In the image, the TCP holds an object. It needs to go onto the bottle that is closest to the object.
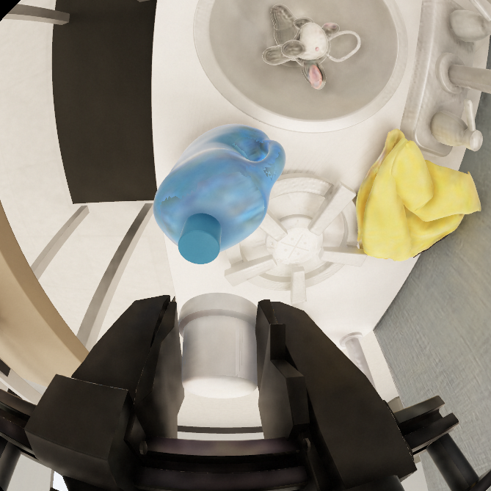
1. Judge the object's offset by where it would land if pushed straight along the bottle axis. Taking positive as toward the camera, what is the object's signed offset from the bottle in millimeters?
-7.4 mm

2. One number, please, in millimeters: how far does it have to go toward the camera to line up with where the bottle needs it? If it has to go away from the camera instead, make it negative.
+7.4 mm

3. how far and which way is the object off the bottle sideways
9.6 mm right

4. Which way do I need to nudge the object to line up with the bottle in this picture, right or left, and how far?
Left, 9.6 mm

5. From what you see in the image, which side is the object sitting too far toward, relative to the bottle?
The right
